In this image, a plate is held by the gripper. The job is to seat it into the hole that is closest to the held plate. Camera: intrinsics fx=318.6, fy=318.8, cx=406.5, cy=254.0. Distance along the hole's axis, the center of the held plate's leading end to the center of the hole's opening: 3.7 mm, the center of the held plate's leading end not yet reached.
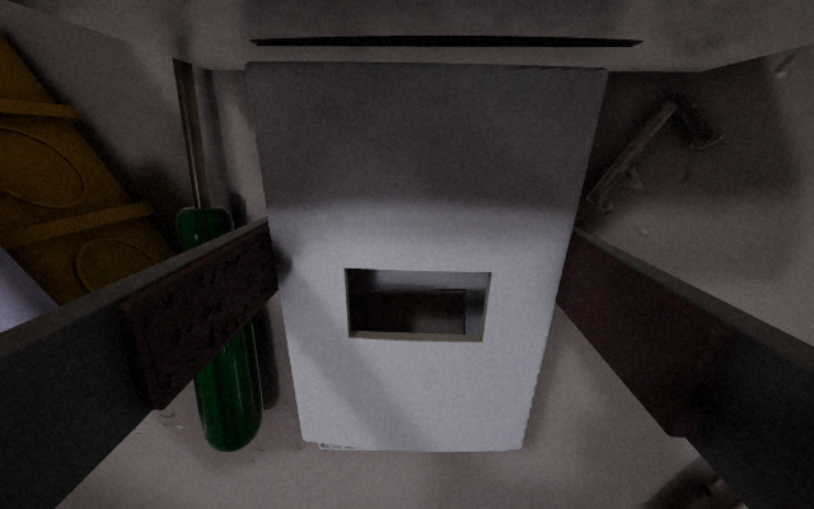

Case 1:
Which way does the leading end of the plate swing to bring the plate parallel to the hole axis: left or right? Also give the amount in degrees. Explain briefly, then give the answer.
Leading end at (424, 64)
50 mm back along its center line: (417, 271)
If it were straight, that would be at (419, 275)
The difference has a component of 2.7 px left
At about 3.64 px/mm, that's 2.7 / 3.64 = 0.7 mm
Its tail end leans asin(0.7 / 50) = 1° that way, so its leading end points right
Final answer: Left, 1°
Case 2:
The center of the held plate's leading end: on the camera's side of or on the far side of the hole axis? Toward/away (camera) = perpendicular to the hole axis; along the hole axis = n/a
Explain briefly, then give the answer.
Leading end at (424, 64), hole at (443, 41)
Gap along the axis ≈ 3.7 mm
Pushed straight in, it lands at (425, 44)
Its miss has a component of 3.1 px away from the camera
Scale that way ≈ 1.39 px/mm
Offset = 3.1 / 1.39 = 2.2 mm
Final answer: Far side
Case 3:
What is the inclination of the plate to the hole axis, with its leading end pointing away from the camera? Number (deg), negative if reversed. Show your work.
If it were straight, the plate would be seen about 79° from end-on
It's seen about 82° from end-on
Its tail end leans 82 - 79 = 3° away from the camera, so its leading end points towards the camera
Final answer: -3
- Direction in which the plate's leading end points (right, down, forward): [0.02, -0.92, -0.39]
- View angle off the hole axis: 76°
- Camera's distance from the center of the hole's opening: 8.0 cm
